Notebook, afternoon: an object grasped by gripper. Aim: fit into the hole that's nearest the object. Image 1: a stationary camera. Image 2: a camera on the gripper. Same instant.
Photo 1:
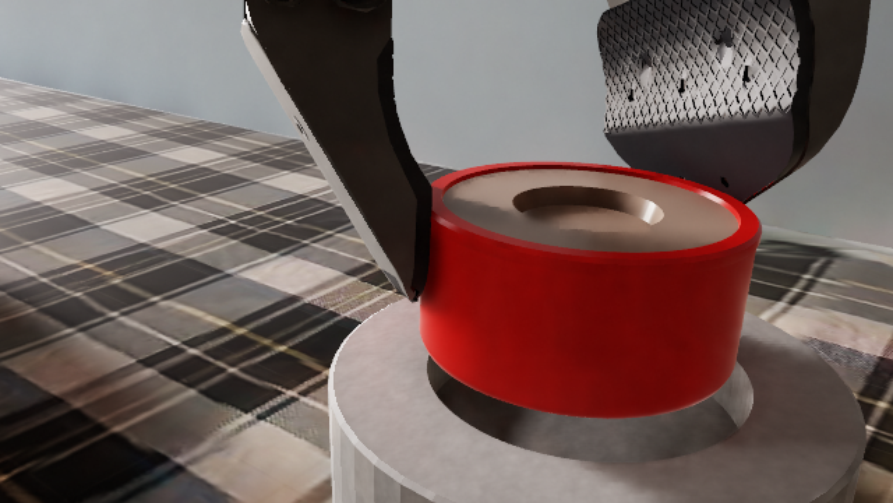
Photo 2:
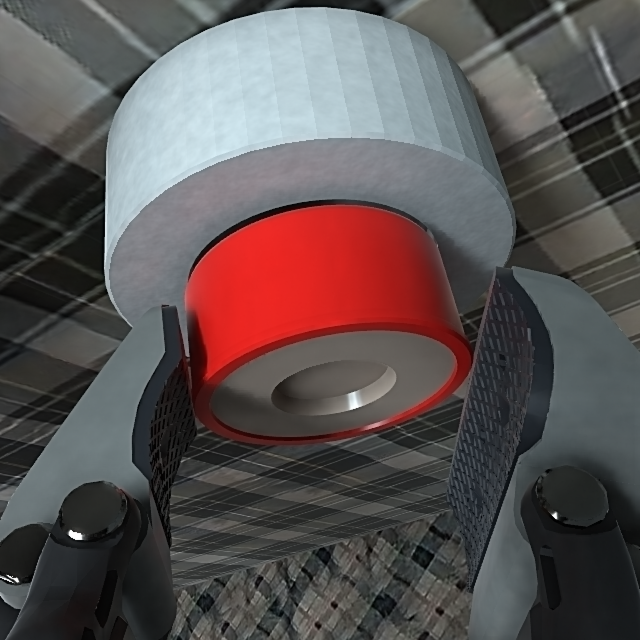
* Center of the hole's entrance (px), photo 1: (585, 368)
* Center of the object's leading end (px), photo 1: (572, 341)
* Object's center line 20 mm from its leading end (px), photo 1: (584, 228)
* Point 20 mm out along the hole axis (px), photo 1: (595, 255)
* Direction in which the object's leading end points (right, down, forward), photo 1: [-0.04, 0.94, 0.34]
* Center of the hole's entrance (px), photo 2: (315, 280)
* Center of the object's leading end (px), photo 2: (313, 283)
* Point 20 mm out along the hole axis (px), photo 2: (328, 365)
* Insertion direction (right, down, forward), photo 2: [-0.14, -0.86, 0.49]
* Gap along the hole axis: 0.003 m
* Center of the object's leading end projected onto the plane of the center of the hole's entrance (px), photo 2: (311, 270)
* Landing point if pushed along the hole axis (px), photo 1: (571, 358)

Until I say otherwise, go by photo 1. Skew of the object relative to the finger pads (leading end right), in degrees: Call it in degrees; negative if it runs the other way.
-11

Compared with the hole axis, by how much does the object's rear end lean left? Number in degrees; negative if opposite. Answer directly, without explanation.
-1

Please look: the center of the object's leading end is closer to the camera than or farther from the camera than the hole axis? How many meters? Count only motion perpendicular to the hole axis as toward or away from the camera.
Farther, 0.003 m

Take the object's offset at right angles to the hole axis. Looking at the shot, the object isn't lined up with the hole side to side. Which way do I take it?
Right

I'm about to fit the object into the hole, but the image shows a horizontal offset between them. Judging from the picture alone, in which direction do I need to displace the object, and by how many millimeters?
Right, 2 mm.

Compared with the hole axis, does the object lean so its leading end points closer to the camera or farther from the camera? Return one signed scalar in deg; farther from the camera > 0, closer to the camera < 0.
-1

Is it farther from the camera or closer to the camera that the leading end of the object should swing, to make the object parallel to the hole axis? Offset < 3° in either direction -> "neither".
neither
